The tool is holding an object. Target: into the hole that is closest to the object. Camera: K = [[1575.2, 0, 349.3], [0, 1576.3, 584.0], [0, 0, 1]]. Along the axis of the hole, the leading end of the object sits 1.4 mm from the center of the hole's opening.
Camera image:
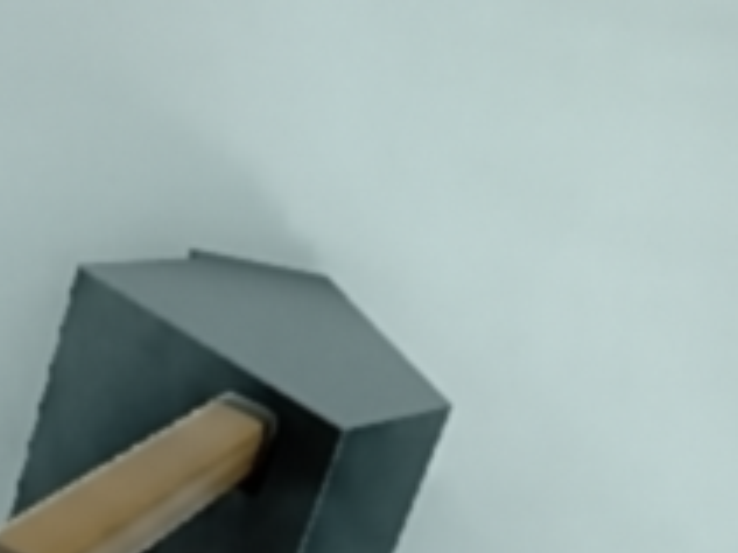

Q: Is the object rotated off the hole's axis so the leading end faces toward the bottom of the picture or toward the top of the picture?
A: Up
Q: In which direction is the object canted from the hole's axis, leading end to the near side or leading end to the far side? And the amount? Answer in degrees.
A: Far side, 13°
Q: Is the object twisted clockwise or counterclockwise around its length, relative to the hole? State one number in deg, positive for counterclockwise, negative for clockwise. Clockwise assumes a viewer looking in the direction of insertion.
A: 0
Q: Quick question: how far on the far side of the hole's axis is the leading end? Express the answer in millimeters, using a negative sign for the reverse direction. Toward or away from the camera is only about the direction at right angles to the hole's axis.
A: -2.4
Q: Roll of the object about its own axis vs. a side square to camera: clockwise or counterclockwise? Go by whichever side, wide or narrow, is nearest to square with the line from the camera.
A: Counterclockwise
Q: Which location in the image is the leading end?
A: (245, 427)
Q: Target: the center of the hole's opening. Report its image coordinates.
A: (243, 455)
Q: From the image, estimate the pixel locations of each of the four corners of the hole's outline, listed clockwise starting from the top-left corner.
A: (228, 410), (278, 442), (257, 501), (208, 469)
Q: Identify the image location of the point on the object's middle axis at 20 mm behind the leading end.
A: (175, 473)
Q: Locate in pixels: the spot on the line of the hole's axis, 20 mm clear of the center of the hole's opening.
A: (133, 480)
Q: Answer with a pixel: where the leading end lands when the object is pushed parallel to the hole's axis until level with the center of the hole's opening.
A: (252, 426)
